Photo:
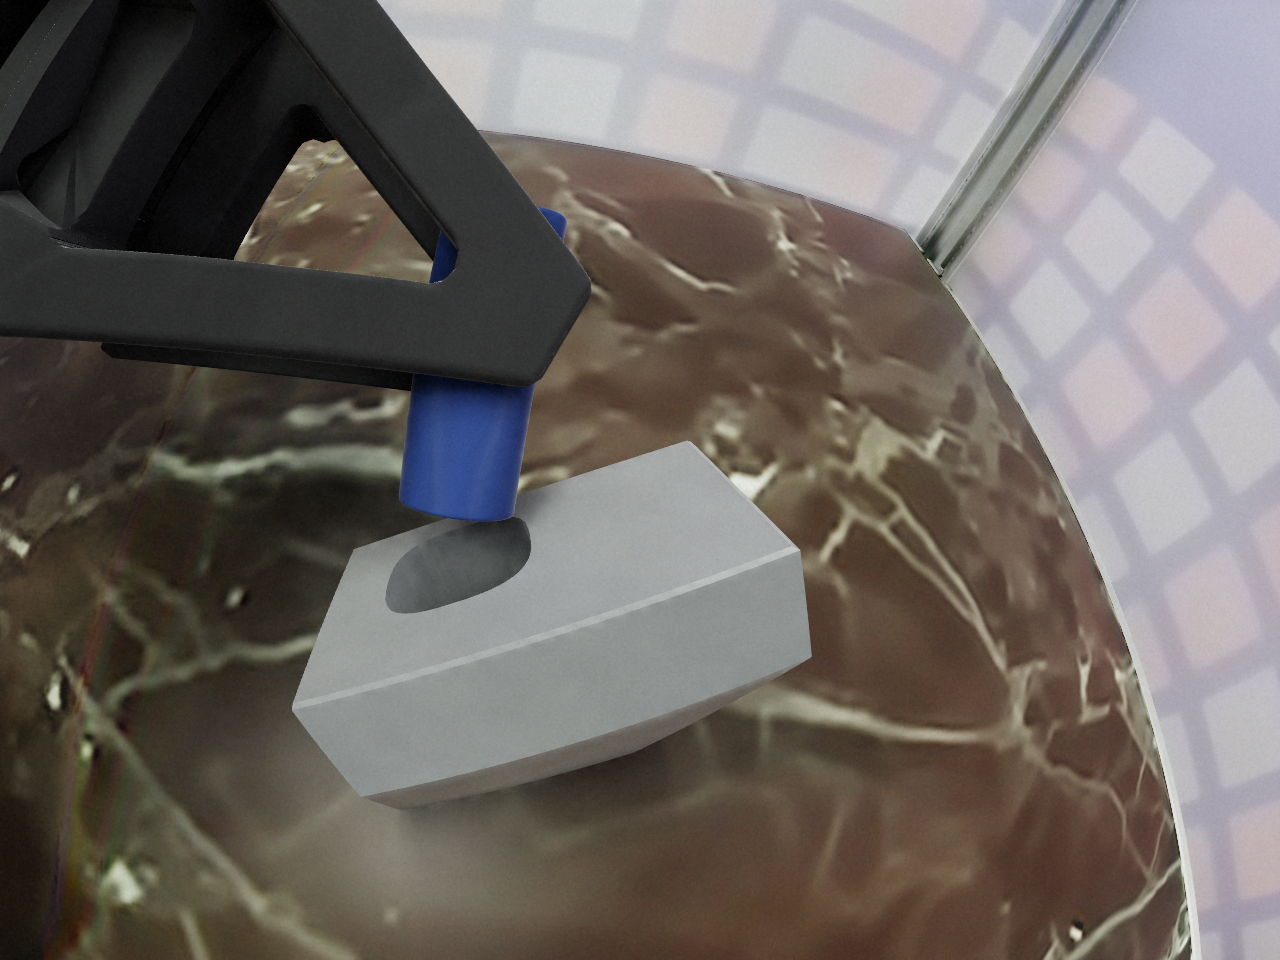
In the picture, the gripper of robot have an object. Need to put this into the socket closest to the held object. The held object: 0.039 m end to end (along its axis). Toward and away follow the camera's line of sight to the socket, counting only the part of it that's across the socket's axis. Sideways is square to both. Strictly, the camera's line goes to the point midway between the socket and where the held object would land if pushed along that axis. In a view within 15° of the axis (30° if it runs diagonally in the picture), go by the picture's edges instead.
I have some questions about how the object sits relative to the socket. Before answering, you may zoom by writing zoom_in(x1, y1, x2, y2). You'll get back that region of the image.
zoom_in(210, 360, 550, 700)
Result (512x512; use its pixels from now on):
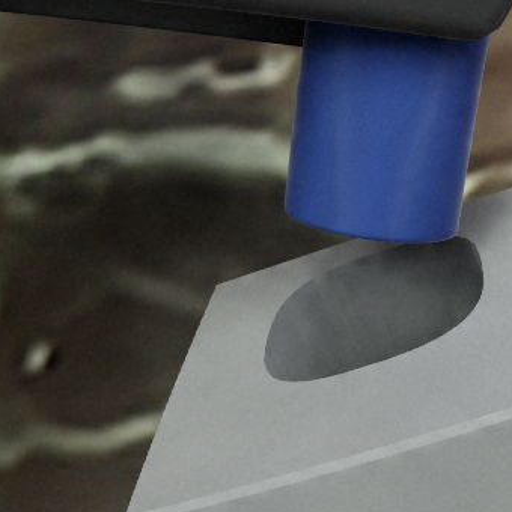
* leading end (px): x=370, y=220
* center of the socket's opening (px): x=372, y=302
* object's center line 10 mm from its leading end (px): x=386, y=109
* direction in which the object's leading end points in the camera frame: [-0.18, 0.98, 0.12]
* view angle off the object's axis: 77.8 degrees
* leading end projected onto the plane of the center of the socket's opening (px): x=398, y=287
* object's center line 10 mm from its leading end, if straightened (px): x=330, y=118
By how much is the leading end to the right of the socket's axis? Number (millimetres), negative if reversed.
2.8
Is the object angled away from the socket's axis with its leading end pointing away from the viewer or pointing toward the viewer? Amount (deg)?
5.8 degrees toward
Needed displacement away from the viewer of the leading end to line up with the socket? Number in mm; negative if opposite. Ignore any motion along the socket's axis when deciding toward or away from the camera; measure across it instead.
-0.7
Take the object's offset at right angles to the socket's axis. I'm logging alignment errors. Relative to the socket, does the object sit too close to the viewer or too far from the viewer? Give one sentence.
It sits too far from the viewer.
